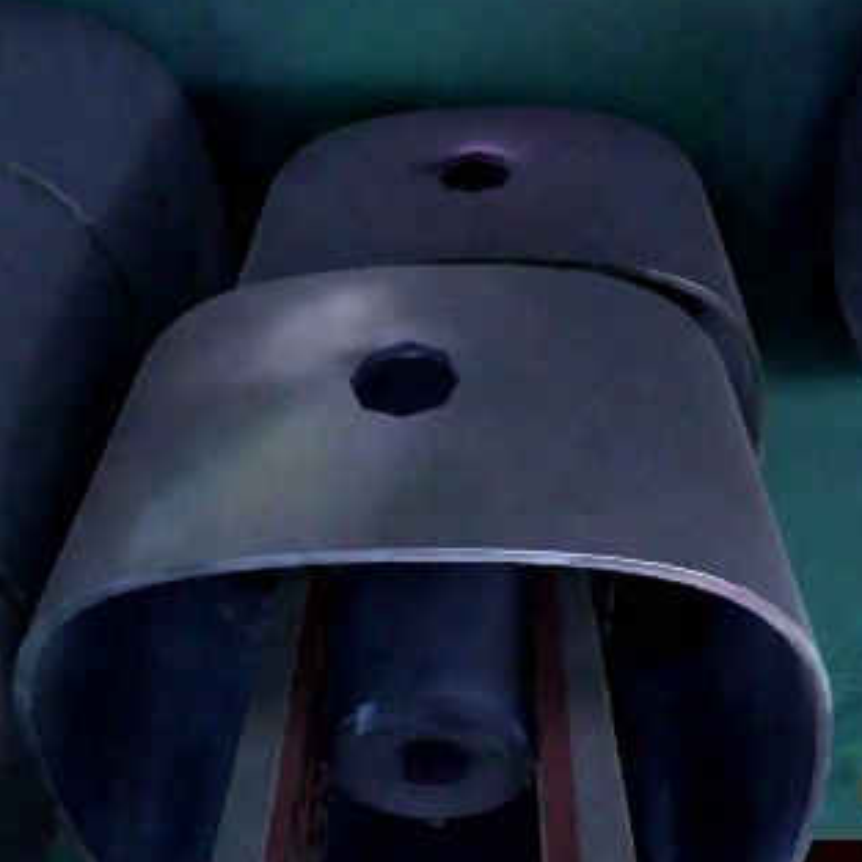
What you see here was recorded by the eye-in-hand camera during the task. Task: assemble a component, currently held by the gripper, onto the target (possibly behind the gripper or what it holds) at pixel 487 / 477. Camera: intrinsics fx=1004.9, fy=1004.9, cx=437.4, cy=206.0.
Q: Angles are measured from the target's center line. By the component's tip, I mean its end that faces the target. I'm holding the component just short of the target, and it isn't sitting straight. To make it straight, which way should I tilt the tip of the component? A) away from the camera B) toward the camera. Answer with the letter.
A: B

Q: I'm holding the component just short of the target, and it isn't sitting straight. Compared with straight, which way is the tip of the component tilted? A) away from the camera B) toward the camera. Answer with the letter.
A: A

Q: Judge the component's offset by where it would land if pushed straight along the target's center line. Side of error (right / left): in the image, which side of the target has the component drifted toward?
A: Left

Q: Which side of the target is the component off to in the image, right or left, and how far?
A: Left, 6.9 mm

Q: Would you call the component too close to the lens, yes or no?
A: Yes

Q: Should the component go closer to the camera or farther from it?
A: Farther
